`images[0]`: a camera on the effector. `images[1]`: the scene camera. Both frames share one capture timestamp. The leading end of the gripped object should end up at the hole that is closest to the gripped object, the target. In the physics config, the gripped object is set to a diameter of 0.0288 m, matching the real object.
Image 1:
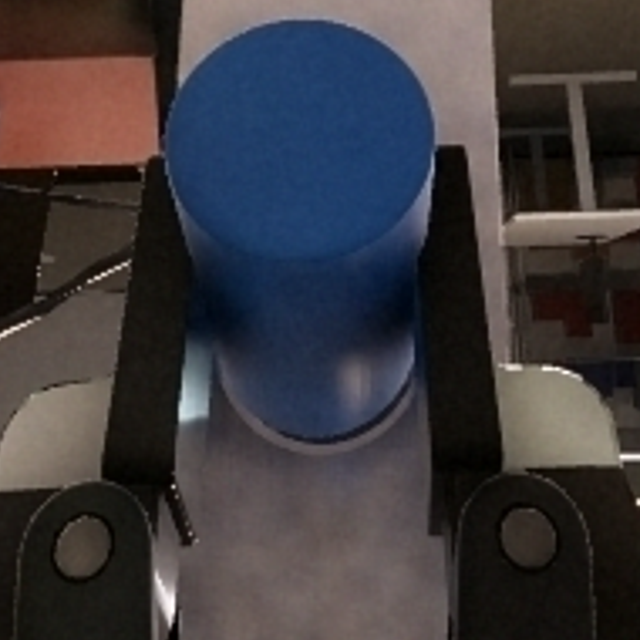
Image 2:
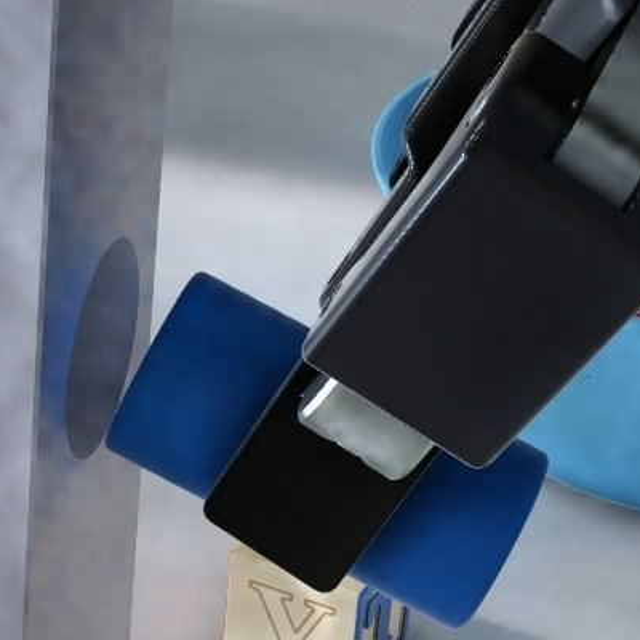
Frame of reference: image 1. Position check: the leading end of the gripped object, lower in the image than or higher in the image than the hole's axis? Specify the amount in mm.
higher, 0.2 mm

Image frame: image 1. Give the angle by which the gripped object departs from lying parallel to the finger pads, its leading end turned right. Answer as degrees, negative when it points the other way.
0
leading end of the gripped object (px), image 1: (316, 330)
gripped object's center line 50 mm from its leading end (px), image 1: (302, 160)
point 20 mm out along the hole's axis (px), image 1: (318, 332)
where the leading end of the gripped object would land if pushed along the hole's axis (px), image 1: (317, 331)
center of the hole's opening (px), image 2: (103, 348)
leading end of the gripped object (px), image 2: (149, 356)
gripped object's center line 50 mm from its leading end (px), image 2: (458, 519)

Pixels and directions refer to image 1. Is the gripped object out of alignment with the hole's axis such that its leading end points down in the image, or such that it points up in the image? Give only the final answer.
down

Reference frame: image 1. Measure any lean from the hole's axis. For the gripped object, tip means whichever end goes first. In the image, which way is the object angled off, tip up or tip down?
Tip down
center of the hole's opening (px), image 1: (320, 332)
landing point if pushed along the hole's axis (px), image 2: (104, 348)

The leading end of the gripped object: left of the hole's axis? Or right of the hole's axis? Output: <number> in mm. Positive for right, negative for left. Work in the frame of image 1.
-0.5

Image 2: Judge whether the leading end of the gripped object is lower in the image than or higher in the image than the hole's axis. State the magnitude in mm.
higher, 0.1 mm
